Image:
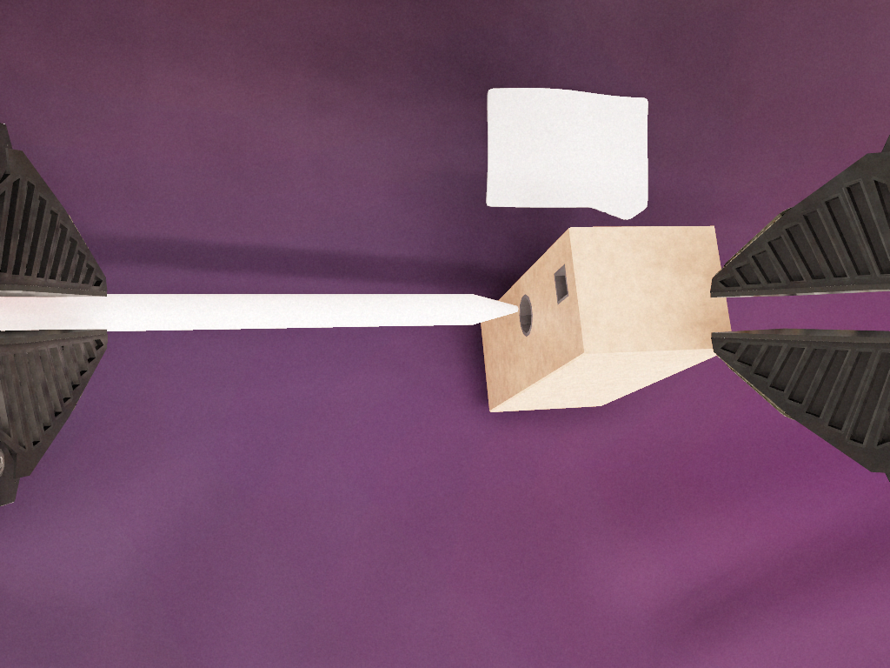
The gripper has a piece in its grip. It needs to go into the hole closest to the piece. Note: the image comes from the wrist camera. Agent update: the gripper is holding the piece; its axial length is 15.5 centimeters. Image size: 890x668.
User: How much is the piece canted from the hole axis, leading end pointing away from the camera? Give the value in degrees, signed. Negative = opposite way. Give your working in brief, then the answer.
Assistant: If it were straight, the piece would be seen about 72° from end-on
It's seen about 58° from end-on
Its tail end leans 72 - 58 = 14° closer to the camera, so its leading end points farther from the camera
Answer: +14
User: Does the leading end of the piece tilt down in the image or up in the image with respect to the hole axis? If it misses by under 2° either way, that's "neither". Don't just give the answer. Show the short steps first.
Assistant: Leading end at (517, 309)
50 mm back along its center line: (357, 310)
If it were straight, that would be at (345, 314)
The difference has a component of 2.9 px up in the image
At about 3.7 px/mm, that's 2.9 / 3.7 = 0.8 mm
Its tail end leans asin(0.8 / 50) = 1° that way, so its leading end points down in the image
Answer: neither
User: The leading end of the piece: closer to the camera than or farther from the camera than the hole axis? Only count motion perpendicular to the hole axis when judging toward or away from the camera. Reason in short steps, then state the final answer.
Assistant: Leading end at (517, 309), hole at (525, 315)
Gap along the axis ≈ 0.3 mm
Pushed straight in, it lands at (518, 308)
Its miss has a component of 7.0 px farther from the camera
Scale that way ≈ 1.09 px/mm
Offset = 7.0 / 1.09 = 6.4 mm
Answer: farther
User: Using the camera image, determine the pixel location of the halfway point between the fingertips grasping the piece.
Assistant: (44, 313)
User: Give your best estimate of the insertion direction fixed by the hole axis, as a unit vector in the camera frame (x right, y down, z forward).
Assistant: [0.97, -0.03, 0.23]
